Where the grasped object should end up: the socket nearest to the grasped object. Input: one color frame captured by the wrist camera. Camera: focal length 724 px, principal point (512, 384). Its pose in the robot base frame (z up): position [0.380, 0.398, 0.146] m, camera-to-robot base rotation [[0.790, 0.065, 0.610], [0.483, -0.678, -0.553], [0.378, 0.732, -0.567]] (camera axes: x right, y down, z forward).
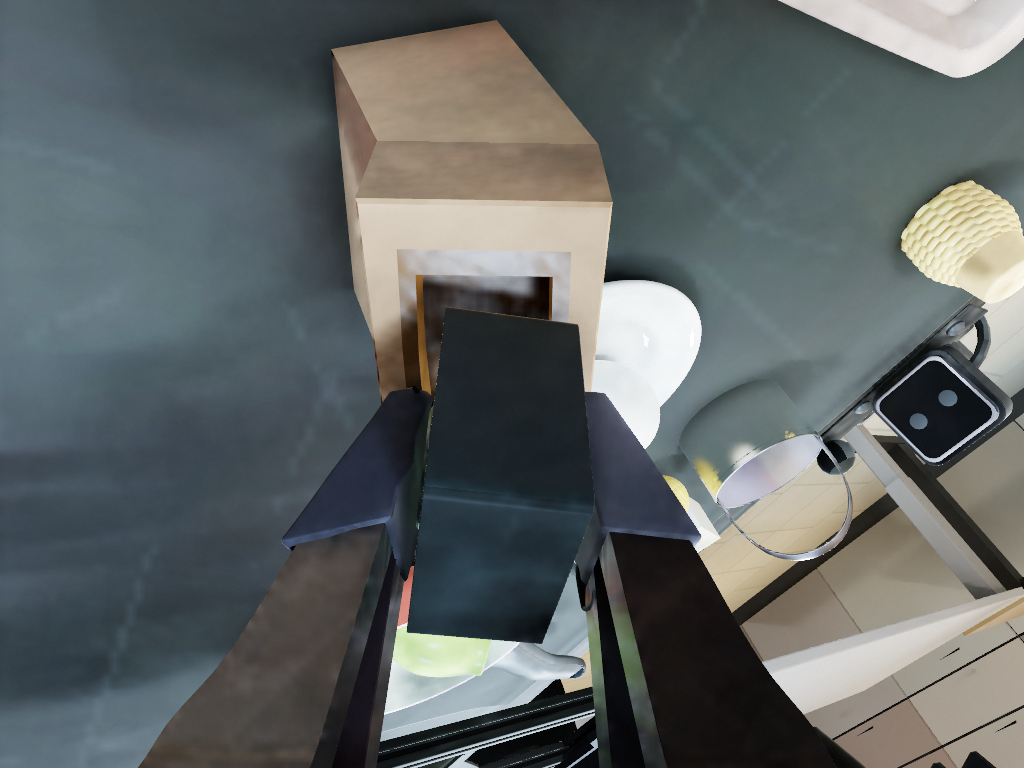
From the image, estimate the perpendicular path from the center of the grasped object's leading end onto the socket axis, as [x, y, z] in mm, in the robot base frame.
[-2.3, 0.5, -1.1]
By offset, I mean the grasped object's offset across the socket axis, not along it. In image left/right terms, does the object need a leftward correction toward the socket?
Yes
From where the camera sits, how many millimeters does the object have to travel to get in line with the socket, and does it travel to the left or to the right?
2.1 mm, to the left
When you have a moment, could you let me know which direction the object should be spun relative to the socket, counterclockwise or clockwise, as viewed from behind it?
Counterclockwise
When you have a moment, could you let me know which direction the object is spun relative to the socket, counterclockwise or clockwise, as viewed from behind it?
Clockwise
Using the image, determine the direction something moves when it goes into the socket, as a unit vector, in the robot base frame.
[0.43, 0.00, -0.90]
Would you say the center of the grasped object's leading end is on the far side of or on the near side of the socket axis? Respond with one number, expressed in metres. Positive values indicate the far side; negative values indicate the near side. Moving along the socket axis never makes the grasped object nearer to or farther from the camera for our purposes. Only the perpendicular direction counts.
0.0015
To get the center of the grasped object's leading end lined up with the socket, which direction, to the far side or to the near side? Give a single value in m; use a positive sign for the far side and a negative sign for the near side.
-0.0015
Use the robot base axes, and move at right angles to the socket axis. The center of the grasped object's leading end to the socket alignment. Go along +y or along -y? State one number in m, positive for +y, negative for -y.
0.0005
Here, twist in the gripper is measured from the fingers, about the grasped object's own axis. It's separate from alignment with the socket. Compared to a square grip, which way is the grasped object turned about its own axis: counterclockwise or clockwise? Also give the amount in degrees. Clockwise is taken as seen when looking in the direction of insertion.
7° clockwise
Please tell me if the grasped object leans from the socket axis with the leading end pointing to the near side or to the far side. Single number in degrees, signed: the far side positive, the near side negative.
-4
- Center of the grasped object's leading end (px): (496, 393)
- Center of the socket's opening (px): (485, 368)
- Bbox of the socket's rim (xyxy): [412, 274, 555, 446]
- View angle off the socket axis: 38°
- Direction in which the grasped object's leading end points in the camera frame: [0.01, -0.69, 0.73]
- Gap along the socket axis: 0.0049 m
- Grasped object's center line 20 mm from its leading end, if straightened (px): (494, 477)
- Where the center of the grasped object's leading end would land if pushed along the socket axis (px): (496, 375)
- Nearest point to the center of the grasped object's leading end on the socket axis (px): (484, 386)
